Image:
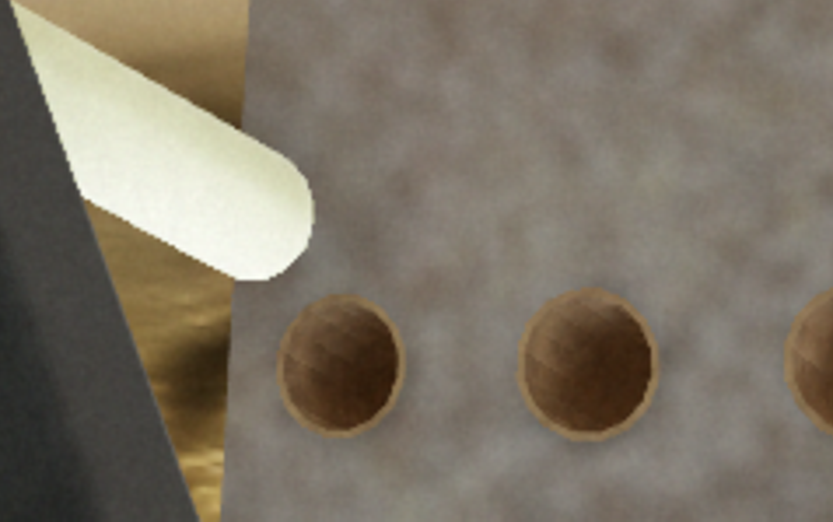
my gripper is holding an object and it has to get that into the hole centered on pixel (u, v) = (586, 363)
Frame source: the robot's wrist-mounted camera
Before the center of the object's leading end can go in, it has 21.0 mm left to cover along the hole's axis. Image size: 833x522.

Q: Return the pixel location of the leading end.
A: (273, 225)
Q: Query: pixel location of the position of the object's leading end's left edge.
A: (223, 239)
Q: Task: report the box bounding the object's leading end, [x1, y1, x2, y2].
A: [223, 168, 325, 284]
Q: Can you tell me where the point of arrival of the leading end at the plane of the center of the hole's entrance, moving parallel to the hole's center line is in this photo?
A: (434, 325)
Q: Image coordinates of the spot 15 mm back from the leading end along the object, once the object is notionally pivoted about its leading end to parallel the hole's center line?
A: (141, 143)
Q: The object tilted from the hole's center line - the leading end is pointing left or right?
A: right
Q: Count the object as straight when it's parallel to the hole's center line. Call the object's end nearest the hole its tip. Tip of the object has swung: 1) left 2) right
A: 2
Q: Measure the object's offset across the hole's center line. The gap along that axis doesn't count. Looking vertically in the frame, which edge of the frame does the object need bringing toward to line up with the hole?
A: The bottom edge
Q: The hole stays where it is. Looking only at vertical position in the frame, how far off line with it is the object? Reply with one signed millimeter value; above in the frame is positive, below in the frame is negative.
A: +4.2 mm
